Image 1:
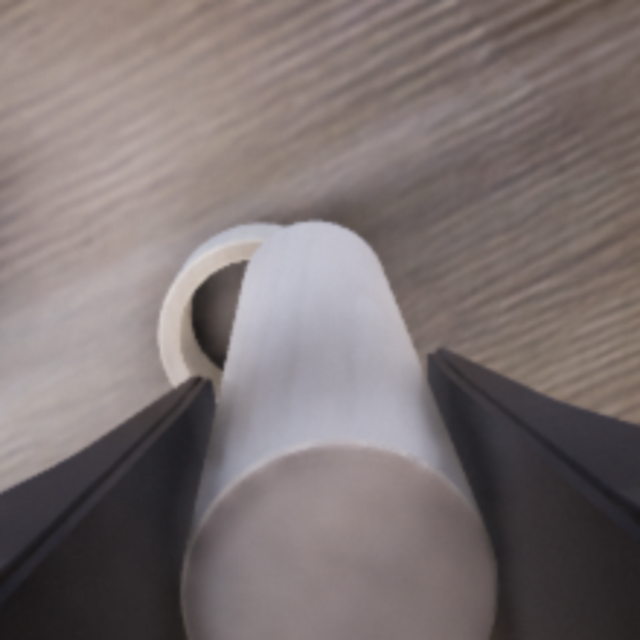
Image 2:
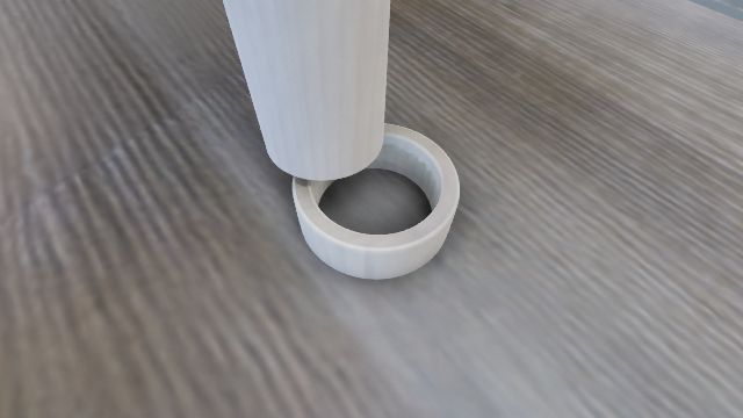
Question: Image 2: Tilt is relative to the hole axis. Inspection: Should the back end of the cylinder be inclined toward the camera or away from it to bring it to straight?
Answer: The back end should be inclined 1.5° toward the camera.

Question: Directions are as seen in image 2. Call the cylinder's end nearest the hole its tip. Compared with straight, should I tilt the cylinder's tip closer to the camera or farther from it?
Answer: Farther from the camera.

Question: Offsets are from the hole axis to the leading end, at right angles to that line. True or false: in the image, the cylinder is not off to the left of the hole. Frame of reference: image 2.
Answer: False

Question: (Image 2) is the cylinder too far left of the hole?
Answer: yes

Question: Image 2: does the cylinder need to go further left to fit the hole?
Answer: no

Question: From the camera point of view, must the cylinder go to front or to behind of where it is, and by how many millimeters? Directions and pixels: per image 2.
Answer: To front, 11 mm
